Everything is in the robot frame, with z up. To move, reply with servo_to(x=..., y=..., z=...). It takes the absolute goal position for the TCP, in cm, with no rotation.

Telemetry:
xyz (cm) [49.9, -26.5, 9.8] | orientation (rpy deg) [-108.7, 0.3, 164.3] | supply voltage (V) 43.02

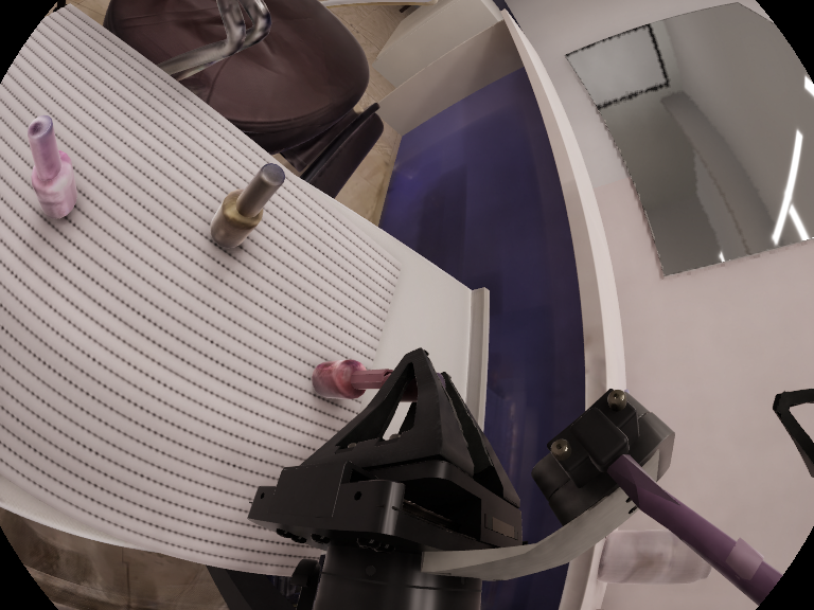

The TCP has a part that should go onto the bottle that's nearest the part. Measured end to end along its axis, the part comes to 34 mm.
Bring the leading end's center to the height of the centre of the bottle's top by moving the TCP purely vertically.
servo_to(x=49.9, y=-26.5, z=9.4)
